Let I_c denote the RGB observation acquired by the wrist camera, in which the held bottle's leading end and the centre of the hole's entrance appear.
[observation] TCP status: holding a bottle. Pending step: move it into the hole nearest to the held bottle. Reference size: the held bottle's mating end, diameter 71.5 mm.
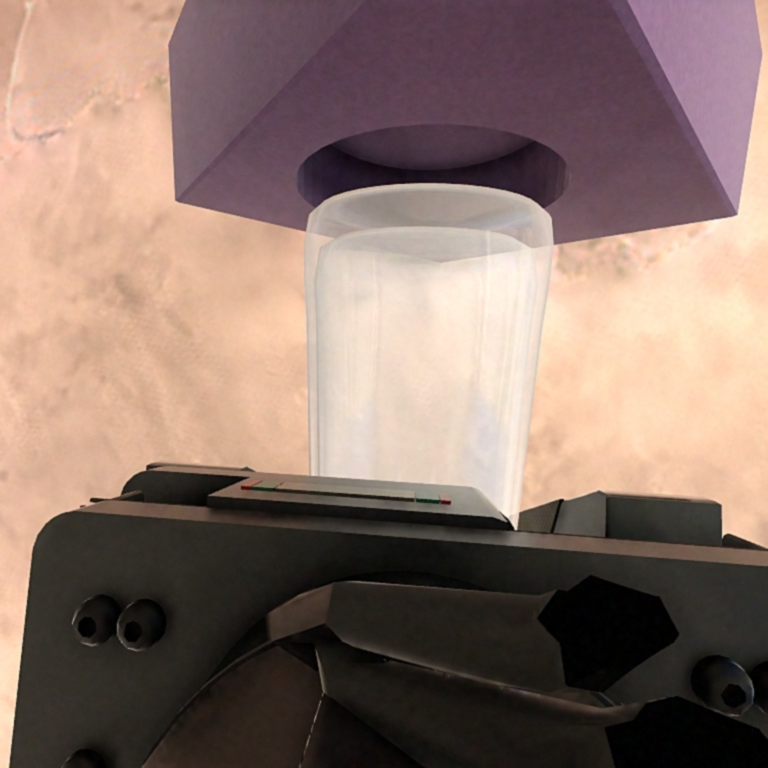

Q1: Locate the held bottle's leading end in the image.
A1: [426, 216]
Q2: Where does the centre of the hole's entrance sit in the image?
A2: [427, 196]
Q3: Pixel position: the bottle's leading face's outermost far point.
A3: [425, 235]
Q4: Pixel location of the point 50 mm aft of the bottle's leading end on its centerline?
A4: [417, 380]
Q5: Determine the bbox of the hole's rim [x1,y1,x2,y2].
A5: [296, 124, 570, 232]
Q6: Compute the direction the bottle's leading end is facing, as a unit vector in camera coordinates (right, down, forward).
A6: [0.03, -0.98, -0.22]
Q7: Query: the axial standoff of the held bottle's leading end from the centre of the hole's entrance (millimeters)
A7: 4.2 mm
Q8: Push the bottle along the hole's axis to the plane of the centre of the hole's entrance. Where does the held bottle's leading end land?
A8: [427, 201]
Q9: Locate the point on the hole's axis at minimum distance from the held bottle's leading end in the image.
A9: [426, 212]
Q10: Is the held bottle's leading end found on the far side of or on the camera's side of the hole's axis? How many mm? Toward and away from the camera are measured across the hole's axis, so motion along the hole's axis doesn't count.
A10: Far side, 3.5 mm
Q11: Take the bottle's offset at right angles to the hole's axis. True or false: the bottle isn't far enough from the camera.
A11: False
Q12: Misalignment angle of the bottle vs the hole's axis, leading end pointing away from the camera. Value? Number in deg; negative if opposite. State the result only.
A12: -5
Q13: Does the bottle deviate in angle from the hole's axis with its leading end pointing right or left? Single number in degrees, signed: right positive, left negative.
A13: 1
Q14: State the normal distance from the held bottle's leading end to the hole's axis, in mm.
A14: 3.5 mm
